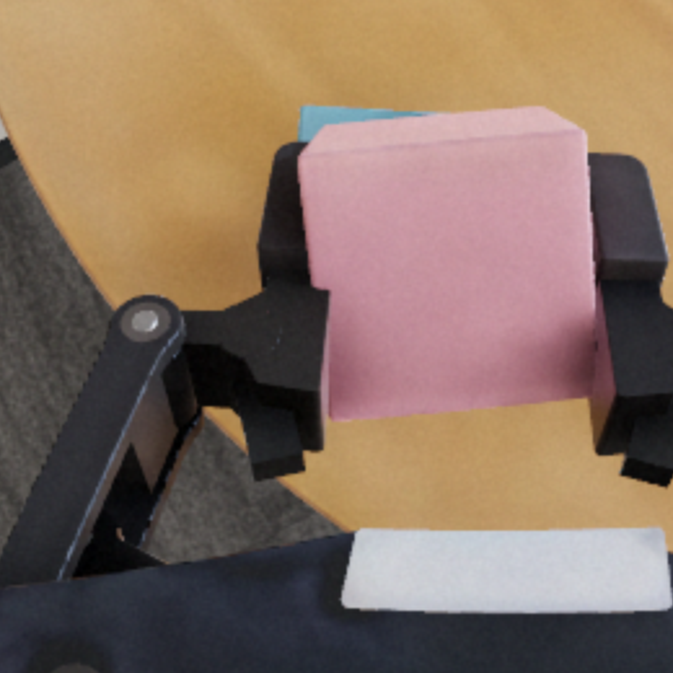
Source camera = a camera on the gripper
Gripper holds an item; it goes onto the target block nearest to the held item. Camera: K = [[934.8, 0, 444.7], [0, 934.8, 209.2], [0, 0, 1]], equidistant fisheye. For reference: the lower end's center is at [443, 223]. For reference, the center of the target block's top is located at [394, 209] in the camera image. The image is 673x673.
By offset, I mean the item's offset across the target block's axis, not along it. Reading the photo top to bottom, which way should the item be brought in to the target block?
Toward the top
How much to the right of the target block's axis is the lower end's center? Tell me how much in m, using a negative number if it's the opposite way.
0.007
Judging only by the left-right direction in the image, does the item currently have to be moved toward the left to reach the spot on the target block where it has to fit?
Yes
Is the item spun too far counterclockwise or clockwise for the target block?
Counterclockwise
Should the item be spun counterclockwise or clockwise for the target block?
Clockwise
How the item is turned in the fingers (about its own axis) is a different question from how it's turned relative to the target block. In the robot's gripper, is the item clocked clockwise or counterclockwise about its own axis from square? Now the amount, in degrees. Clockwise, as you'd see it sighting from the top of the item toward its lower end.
Counterclockwise, 8 degrees
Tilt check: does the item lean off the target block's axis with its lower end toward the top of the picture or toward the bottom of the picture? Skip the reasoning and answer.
Up
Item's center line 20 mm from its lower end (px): [449, 259]
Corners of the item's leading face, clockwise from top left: [321, 124], [544, 105], [558, 317], [345, 337]
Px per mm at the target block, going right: 6.9
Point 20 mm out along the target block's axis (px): [392, 183]
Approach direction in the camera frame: [-0.04, 0.16, 0.99]
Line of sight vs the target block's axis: 9 degrees
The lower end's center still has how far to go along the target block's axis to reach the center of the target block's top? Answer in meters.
Hard to tell when looking along the axis: roughly 0.000 to 0.012 m. A look from the side would help.
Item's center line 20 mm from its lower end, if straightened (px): [450, 198]
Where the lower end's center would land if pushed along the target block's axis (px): [440, 230]
